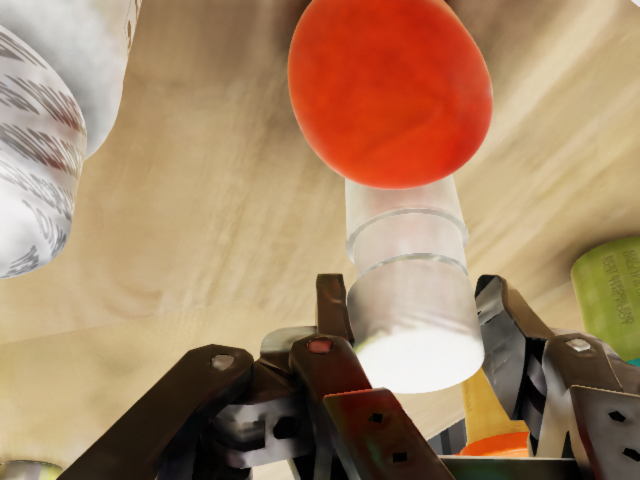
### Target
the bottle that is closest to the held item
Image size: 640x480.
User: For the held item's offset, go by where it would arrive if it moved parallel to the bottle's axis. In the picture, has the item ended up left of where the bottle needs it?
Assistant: Yes
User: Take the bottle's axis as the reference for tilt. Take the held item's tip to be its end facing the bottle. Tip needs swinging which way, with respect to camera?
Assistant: Toward the camera.
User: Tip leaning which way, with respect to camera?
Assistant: Away from the camera.
